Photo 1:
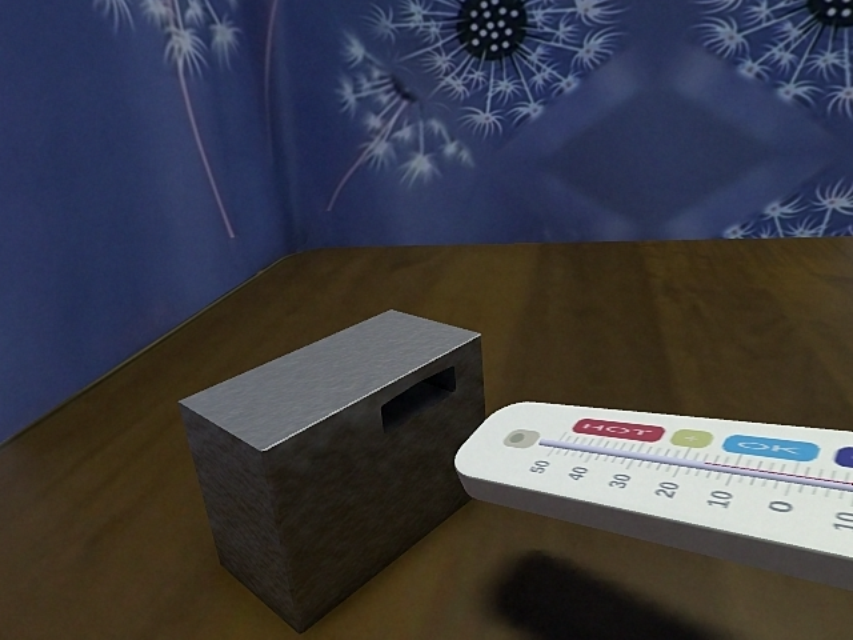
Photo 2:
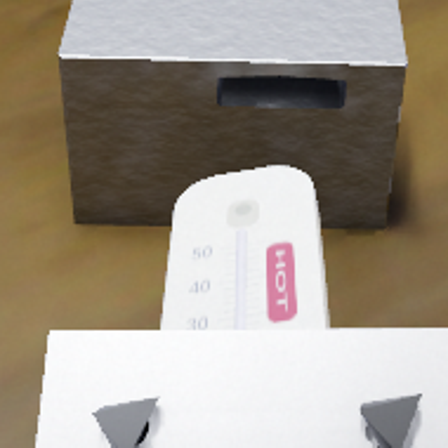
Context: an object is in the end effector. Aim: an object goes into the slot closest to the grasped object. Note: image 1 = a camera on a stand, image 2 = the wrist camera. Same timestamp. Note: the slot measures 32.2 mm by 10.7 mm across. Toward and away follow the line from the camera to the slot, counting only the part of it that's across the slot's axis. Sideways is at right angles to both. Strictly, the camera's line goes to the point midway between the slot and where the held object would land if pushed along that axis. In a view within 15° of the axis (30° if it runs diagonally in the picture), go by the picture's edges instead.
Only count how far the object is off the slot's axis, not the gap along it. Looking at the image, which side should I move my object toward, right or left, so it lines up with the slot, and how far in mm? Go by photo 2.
Right, 7.8 mm
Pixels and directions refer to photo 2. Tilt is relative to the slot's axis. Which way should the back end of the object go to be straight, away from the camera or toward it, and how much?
Away from the camera, 12 degrees.
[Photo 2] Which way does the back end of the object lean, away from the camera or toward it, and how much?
Toward the camera, 12 degrees.
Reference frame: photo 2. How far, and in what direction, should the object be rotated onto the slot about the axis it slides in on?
12 degrees clockwise
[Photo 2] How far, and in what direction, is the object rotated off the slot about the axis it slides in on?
12 degrees counterclockwise
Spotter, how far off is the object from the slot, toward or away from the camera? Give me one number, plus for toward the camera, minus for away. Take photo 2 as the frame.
-1.7 mm
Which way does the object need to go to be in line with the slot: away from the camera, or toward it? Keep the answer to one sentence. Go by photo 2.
It needs to go toward the camera.
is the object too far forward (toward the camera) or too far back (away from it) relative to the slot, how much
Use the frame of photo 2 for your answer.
too far back, 1.7 mm
